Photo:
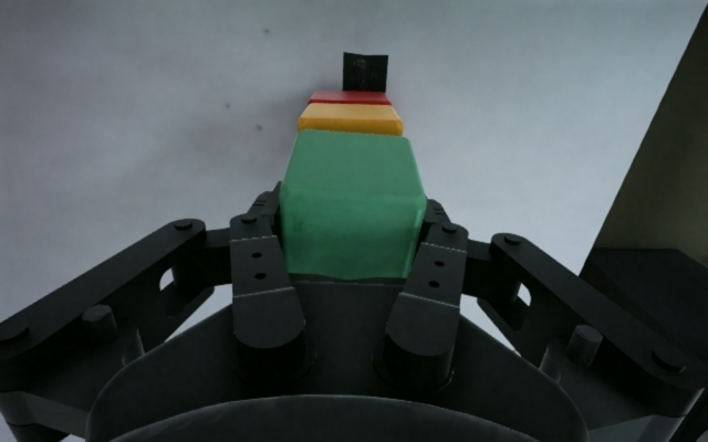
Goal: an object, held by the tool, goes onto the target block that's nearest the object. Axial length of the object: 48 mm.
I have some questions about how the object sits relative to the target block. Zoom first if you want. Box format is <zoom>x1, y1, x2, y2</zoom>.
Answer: <zoom>250, 60, 450, 260</zoom>
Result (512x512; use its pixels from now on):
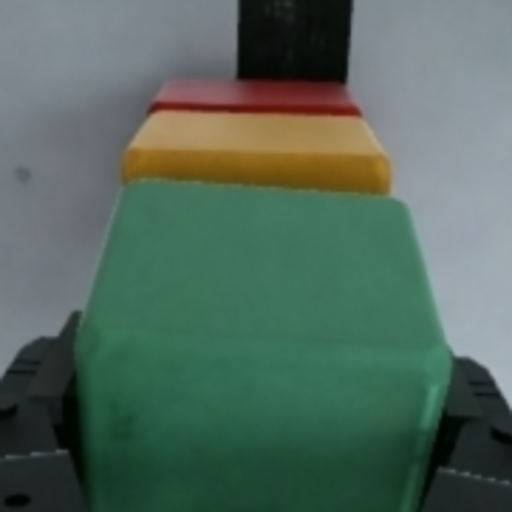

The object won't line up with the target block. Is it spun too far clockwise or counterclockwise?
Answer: It's spun 3° too far clockwise.

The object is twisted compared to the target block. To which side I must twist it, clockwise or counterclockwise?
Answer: Counterclockwise

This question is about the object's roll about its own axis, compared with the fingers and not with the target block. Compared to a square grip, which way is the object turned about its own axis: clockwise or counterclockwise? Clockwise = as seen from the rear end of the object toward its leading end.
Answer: clockwise
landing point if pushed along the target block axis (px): (257, 296)
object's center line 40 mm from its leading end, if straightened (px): (256, 405)
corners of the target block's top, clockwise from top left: (120, 152), (393, 159), (371, 404), (131, 398)
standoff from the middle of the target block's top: 5.9 mm

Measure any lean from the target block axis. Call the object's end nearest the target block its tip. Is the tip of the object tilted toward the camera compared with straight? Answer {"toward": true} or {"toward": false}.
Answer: {"toward": true}

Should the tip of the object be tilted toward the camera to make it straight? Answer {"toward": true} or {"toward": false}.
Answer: {"toward": false}

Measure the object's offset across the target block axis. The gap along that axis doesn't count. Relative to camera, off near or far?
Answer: Far

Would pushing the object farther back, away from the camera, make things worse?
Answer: Yes

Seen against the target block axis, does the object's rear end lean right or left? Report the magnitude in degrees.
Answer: 0 degrees
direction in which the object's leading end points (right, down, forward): [0.00, -0.62, 0.78]
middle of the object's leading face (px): (257, 307)
